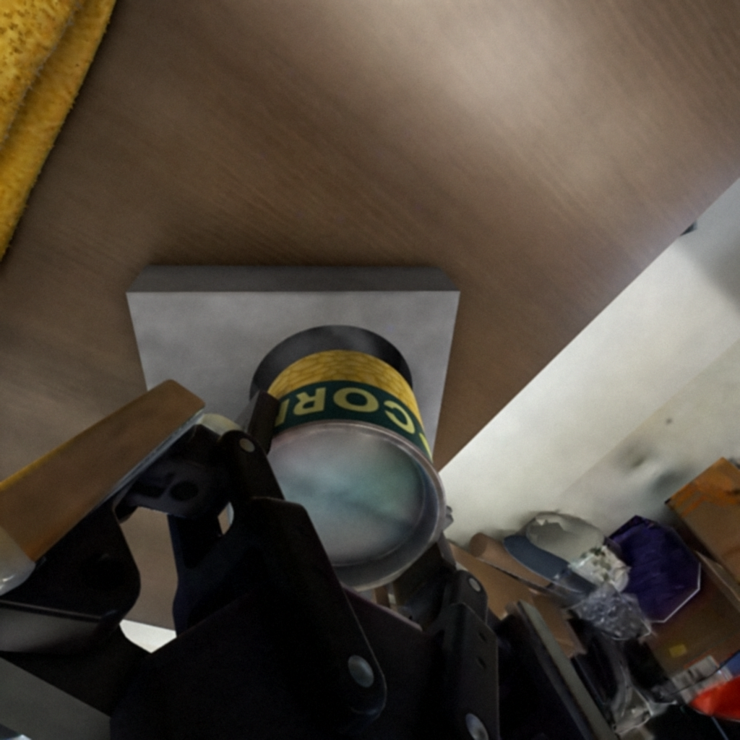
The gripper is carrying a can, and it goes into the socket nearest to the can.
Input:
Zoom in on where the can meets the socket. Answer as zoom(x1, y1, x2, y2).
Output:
zoom(140, 230, 540, 630)
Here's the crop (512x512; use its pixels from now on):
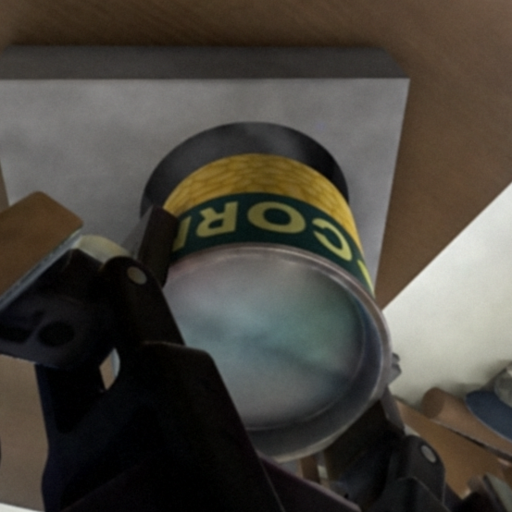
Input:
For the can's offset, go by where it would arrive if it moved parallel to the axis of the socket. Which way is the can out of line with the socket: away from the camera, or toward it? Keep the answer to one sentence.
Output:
It is out of line away from the camera.
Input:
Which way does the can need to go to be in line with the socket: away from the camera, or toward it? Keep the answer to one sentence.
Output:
It needs to go toward the camera.
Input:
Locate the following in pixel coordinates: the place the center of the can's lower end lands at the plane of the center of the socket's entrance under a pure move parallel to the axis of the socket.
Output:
(254, 232)
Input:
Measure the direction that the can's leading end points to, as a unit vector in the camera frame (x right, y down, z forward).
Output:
[-0.04, -0.41, 0.91]
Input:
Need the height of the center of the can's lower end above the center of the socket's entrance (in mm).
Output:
7.1 mm
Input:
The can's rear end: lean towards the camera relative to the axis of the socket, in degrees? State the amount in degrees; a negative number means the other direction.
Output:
8
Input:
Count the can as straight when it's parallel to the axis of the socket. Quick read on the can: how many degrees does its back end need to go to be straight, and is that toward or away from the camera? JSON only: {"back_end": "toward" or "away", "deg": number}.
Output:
{"back_end": "away", "deg": 8}
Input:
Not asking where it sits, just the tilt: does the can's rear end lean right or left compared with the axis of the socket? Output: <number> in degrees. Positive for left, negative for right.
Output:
6
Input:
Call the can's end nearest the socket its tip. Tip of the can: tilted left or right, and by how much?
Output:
Right by 6°
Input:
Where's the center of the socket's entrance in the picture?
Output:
(247, 215)
